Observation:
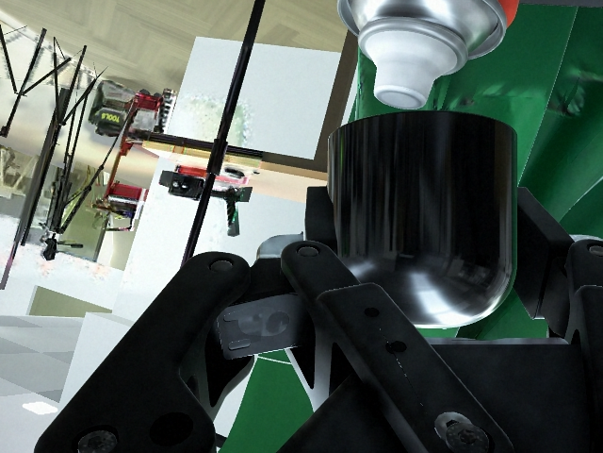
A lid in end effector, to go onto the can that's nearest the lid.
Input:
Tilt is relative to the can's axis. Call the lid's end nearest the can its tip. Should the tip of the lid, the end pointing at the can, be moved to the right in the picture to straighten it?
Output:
Yes
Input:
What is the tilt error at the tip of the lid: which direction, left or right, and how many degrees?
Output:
Left, 13°
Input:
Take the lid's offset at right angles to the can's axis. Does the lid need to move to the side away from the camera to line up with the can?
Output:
No
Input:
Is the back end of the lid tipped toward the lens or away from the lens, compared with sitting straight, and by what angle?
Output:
Toward the lens, 2°
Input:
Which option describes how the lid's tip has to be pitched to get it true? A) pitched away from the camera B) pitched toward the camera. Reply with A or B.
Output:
B
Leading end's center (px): (419, 142)
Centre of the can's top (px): (398, 100)
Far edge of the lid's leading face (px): (411, 166)
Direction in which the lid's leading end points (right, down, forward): [0.04, -0.99, 0.15]
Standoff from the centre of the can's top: 10.3 mm
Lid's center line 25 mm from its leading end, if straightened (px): (399, 225)
